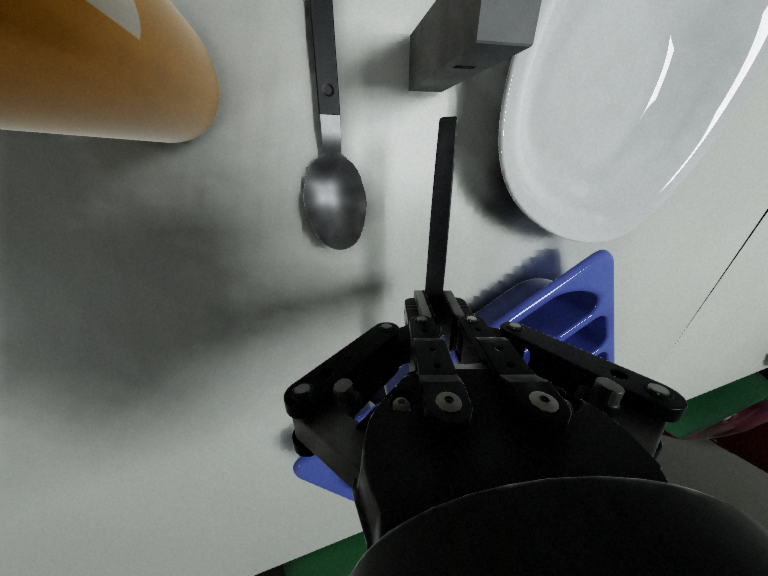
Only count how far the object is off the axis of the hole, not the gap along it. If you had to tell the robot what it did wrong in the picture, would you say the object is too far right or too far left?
I'd say it's too far left.
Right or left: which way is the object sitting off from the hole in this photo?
left
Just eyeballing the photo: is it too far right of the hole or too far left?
It's too far left.
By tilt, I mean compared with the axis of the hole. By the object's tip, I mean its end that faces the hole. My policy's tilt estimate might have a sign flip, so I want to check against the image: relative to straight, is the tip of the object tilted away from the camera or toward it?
The tip is tilted away from the camera.
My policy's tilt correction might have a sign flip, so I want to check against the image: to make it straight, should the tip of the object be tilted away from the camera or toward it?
The tip should be tilted toward the camera.
